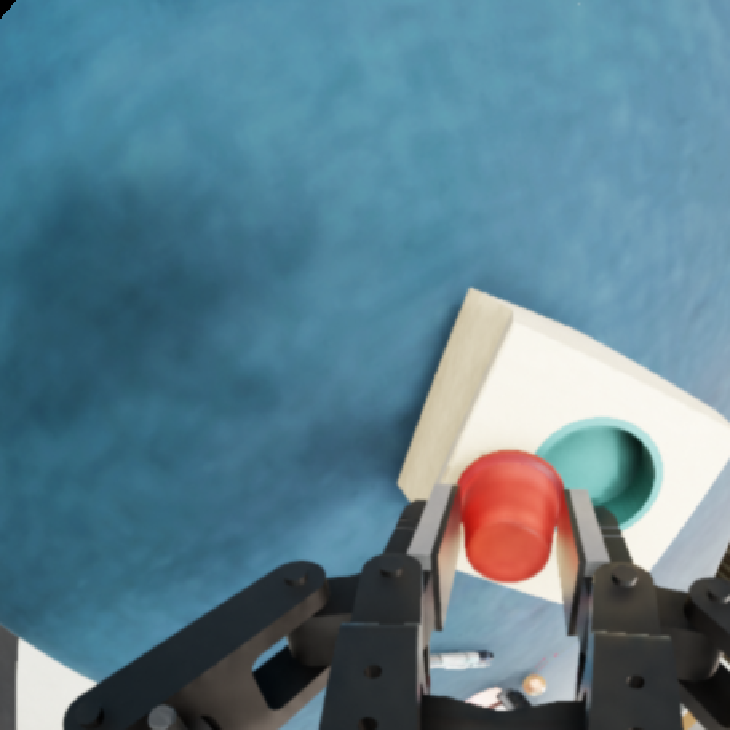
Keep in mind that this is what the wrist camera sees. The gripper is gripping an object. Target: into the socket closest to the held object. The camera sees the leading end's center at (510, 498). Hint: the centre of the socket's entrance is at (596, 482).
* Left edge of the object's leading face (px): (456, 506)
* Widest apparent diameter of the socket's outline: 122 px
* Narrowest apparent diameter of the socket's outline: 104 px
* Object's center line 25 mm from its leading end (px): (508, 552)
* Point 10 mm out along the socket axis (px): (601, 500)
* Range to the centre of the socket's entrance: 13.8 cm
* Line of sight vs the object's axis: 33.4°
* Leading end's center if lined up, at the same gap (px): (597, 485)
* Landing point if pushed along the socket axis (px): (510, 495)

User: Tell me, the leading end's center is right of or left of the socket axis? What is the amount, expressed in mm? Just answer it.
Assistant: Left, 27 mm

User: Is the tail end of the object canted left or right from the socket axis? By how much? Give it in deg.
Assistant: Left, 1.5°

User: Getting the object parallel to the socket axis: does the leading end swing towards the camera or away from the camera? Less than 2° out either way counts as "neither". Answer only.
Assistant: neither
